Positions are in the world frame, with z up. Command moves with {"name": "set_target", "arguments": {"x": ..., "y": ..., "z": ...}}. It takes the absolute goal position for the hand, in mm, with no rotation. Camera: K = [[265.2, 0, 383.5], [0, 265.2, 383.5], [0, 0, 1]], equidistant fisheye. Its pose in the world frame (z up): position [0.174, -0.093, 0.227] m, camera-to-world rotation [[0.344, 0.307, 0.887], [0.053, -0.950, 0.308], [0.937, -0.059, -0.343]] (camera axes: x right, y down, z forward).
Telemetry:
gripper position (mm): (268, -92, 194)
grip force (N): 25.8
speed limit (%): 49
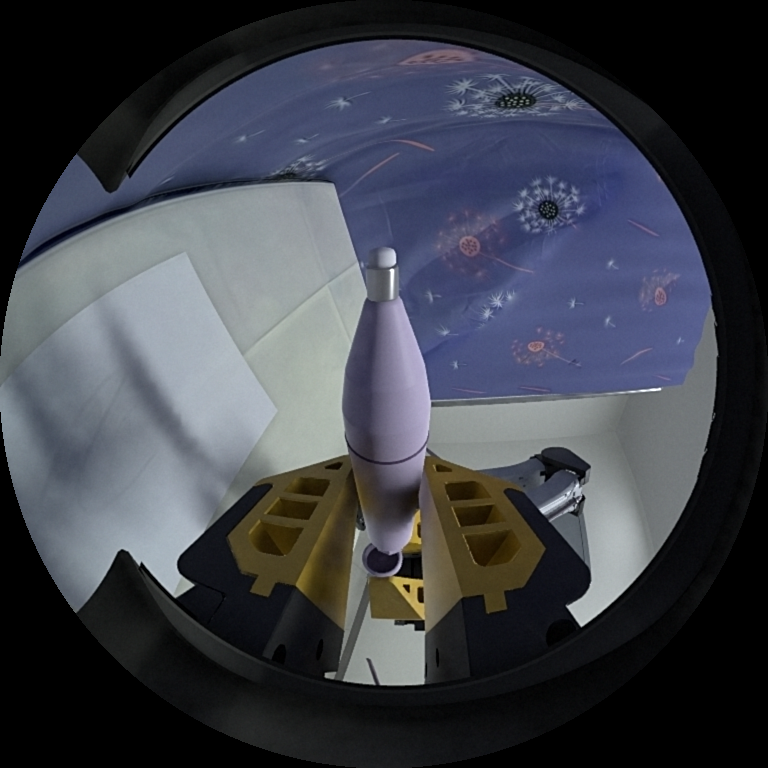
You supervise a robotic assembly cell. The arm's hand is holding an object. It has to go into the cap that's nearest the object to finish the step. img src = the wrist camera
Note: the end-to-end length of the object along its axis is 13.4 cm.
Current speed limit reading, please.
49%
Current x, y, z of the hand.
(268, -92, 194)
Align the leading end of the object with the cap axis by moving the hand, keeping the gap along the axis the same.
{"name": "set_target", "arguments": {"x": 263, "y": -100, "z": 192}}
